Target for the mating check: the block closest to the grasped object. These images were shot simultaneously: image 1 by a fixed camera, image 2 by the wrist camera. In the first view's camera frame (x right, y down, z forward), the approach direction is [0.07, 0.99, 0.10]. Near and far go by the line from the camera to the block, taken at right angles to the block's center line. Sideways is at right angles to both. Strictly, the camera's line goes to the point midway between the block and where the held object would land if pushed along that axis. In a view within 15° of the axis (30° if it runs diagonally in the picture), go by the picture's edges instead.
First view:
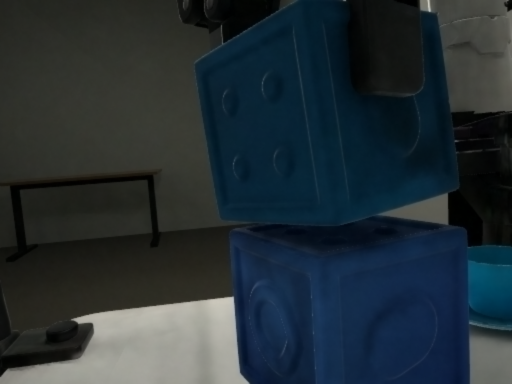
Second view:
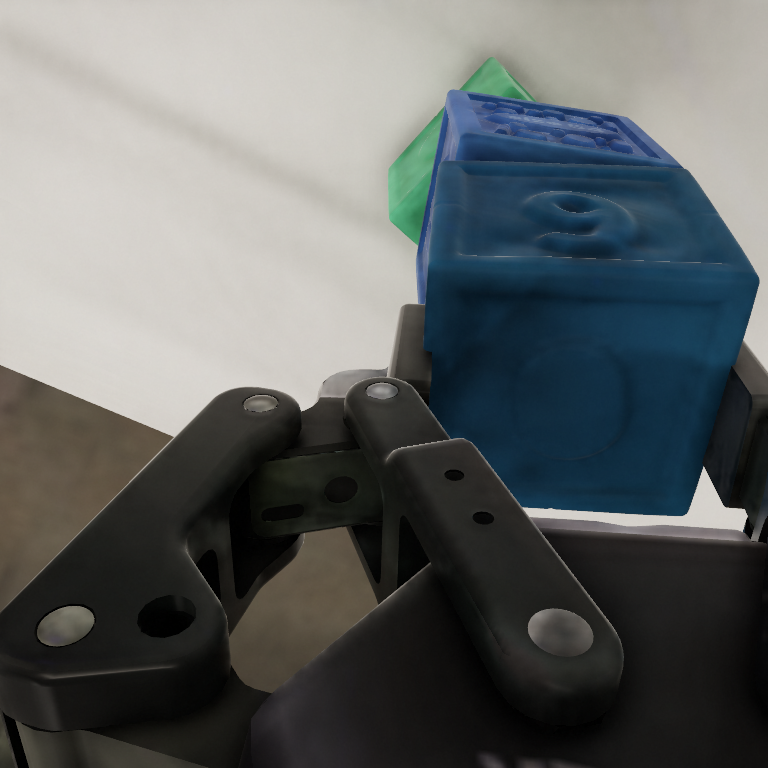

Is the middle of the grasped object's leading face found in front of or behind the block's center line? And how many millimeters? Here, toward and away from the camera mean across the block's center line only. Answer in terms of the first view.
behind, 0.1 mm
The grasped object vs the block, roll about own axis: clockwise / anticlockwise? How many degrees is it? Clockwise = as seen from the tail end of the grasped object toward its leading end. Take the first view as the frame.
anticlockwise, 8 deg
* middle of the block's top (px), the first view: (338, 227)
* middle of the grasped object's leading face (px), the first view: (334, 207)
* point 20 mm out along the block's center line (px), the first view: (335, 165)
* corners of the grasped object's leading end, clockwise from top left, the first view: (218, 222), (332, 194), (462, 189), (338, 228)
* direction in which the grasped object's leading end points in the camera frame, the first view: [0.16, 0.99, 0.07]
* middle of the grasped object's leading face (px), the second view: (547, 273)
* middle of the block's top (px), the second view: (546, 260)
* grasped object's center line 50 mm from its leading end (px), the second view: (569, 391)
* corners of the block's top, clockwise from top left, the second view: (460, 132), (690, 169), (619, 369), (418, 340)
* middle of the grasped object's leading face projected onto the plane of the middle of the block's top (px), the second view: (543, 262)
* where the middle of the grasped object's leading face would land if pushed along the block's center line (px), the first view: (335, 227)
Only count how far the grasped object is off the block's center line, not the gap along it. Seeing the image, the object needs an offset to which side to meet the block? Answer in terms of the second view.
The right
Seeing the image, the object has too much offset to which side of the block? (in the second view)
The left
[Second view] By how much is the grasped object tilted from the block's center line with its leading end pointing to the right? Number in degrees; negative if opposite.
5
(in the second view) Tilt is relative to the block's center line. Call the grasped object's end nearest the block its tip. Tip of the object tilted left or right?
Right
